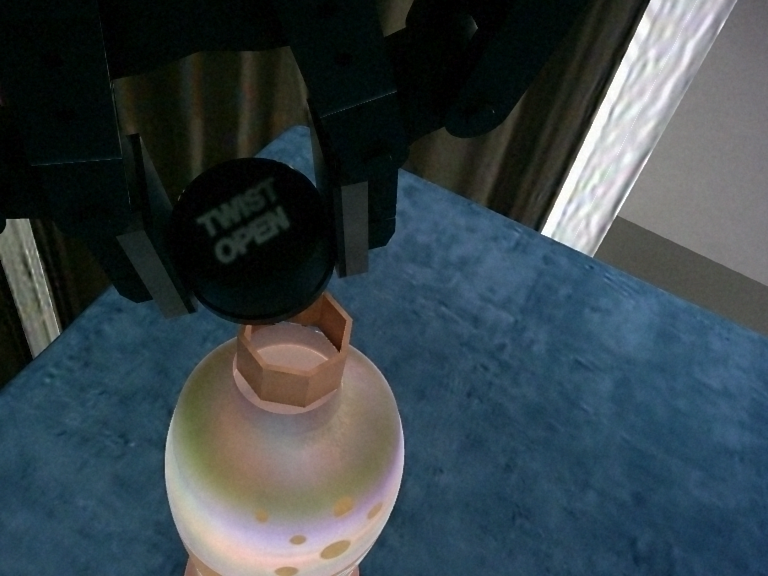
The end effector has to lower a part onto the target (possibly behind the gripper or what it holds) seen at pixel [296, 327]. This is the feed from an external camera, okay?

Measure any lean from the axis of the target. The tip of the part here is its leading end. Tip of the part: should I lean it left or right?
Left.
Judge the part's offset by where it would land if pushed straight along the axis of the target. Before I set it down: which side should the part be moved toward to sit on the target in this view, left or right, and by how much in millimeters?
Right, 9.5 millimeters
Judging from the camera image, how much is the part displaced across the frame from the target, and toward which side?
9.5 mm toward the left
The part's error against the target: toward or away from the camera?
Away
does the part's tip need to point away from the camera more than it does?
no
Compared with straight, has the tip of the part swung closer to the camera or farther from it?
farther
